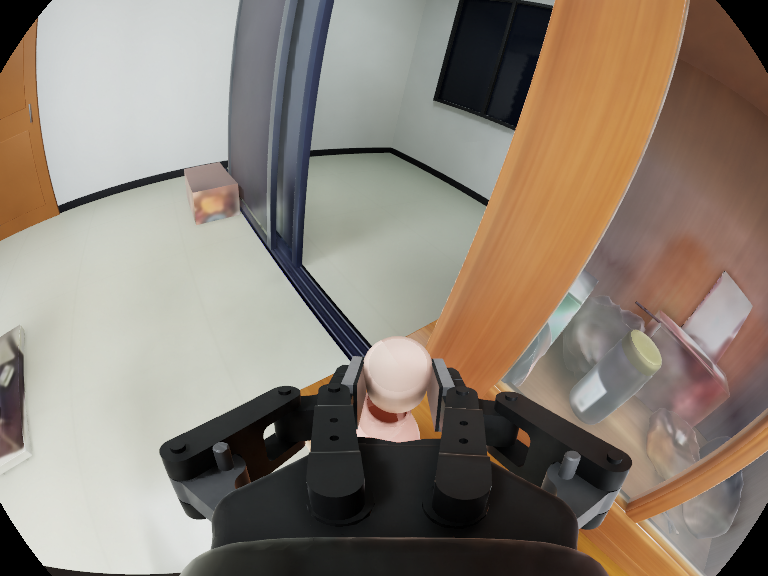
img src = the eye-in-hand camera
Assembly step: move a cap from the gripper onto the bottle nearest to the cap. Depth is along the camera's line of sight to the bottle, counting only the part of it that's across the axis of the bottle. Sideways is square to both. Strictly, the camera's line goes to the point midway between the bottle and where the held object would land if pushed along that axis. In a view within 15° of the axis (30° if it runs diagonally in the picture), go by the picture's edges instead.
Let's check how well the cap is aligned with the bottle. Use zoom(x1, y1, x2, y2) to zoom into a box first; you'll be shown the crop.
zoom(340, 340, 450, 450)
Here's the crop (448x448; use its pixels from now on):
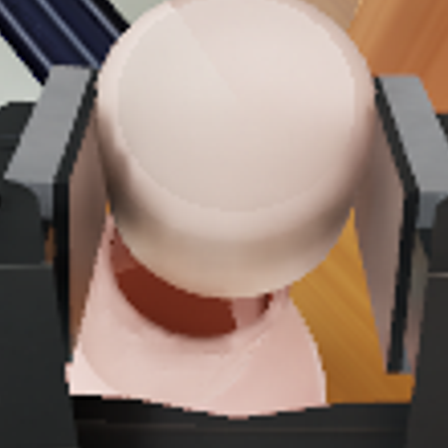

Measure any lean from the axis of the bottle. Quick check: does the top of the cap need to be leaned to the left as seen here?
No.

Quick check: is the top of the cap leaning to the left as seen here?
Yes.

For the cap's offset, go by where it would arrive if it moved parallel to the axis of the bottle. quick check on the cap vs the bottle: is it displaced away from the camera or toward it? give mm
away from the camera, 1 mm

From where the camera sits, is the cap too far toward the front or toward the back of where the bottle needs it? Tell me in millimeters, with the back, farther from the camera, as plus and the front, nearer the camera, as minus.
+1 mm

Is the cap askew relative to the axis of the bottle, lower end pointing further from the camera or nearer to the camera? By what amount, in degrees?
15 degrees further

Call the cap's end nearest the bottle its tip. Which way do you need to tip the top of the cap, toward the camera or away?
away

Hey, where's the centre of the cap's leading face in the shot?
[230, 179]

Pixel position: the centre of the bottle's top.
[196, 259]

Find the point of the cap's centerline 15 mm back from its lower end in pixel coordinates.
[233, 139]

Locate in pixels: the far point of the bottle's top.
[230, 184]

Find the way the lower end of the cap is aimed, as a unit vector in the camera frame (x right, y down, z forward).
[0.01, 0.62, 0.79]

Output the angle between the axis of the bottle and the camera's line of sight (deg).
30

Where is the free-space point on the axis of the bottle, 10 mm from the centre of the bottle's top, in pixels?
[210, 228]

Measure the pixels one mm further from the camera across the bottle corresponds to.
5.7

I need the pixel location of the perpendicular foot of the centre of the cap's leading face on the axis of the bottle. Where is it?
[228, 188]

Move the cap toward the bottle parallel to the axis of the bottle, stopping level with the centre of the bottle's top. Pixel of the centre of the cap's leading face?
[197, 251]
